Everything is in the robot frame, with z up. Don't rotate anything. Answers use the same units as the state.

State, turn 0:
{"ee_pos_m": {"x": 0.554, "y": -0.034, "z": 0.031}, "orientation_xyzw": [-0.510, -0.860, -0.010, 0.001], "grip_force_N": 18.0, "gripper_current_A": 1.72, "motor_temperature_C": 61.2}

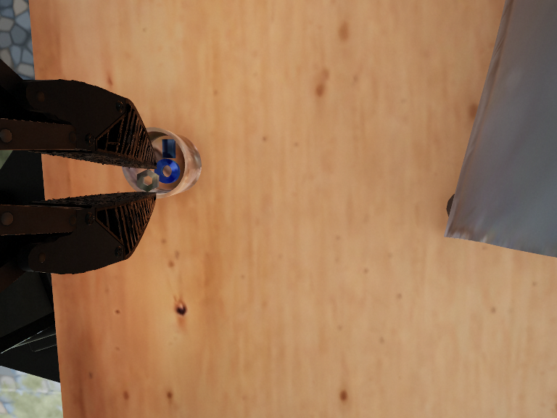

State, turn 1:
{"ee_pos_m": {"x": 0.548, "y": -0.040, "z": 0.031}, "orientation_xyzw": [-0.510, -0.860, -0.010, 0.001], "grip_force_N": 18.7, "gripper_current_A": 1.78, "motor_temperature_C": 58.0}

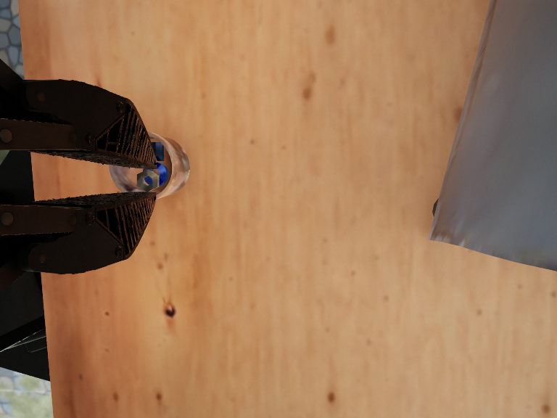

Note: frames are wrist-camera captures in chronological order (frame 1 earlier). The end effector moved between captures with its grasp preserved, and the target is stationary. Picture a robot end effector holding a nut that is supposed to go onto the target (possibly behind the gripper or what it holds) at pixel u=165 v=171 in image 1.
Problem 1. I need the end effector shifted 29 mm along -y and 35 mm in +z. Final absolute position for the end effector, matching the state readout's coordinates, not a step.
{"x": 0.548, "y": -0.069, "z": 0.066}

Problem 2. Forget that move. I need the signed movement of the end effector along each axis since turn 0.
{"x": -0.006, "y": -0.006, "z": 0.000}
